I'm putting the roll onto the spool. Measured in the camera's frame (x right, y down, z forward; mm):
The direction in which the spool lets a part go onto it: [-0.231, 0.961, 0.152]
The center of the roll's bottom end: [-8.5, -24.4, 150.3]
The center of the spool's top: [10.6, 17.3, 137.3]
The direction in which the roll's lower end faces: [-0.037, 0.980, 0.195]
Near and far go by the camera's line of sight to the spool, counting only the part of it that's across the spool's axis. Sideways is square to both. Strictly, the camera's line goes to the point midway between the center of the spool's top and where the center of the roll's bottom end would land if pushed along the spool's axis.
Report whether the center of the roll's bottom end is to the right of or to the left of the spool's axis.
left

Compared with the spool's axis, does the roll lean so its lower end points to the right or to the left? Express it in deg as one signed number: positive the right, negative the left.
11

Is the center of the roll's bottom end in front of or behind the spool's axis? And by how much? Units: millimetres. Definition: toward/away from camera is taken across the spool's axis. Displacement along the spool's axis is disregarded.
behind, 18.3 mm

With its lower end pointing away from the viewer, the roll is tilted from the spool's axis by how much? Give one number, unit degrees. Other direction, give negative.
3
